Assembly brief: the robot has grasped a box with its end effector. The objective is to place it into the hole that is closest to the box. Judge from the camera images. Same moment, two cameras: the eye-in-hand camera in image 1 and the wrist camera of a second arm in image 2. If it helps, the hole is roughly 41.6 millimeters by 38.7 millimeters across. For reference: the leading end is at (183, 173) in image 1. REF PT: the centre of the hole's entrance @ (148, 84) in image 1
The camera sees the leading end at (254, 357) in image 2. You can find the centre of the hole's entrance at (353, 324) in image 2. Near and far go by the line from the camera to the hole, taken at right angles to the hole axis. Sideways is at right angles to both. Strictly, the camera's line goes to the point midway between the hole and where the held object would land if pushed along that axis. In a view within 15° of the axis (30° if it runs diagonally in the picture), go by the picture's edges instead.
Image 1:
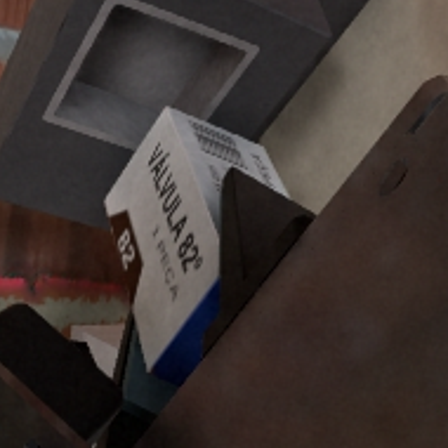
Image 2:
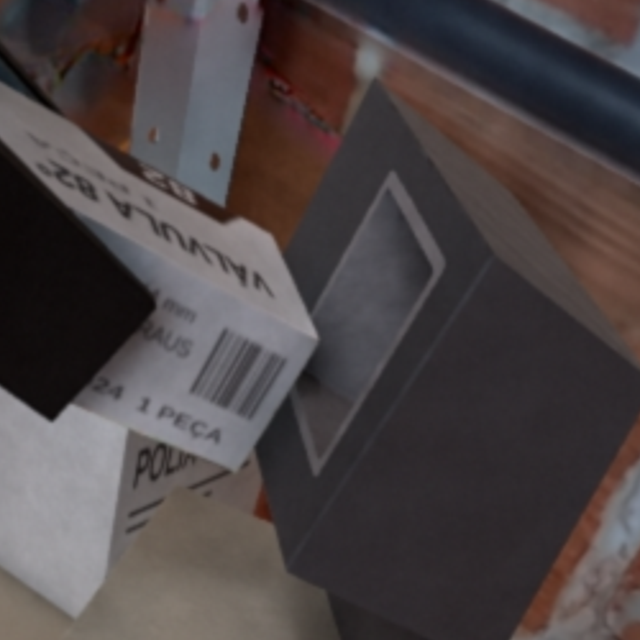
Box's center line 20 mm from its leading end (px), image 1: (197, 212)
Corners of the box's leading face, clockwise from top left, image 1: (167, 99), (264, 147), (197, 238), (102, 200)
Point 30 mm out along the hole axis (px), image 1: (156, 161)
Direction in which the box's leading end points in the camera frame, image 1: [-0.18, -0.59, 0.79]
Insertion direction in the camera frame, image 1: [-0.08, -0.76, 0.65]
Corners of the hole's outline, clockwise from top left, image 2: (387, 186), (438, 273), (319, 460), (287, 364)
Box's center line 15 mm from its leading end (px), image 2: (200, 330)
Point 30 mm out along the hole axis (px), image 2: (226, 240)
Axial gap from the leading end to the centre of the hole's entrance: 7.9 mm
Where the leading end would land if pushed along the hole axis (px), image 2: (283, 375)
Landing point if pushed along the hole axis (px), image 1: (181, 155)

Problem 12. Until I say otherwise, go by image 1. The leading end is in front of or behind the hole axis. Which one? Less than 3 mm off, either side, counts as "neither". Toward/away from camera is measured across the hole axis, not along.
Behind

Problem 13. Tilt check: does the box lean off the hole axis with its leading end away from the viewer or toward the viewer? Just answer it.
Away

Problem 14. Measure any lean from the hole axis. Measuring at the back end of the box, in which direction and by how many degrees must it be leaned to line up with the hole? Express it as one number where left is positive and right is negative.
+7°

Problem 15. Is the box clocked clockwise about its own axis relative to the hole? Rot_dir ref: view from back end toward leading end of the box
Yes

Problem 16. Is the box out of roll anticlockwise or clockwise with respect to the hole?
Clockwise

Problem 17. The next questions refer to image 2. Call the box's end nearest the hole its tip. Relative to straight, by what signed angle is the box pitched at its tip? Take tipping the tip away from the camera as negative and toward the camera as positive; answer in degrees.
-13°

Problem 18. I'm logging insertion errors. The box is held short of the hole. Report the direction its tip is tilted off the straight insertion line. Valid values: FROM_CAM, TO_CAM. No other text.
FROM_CAM
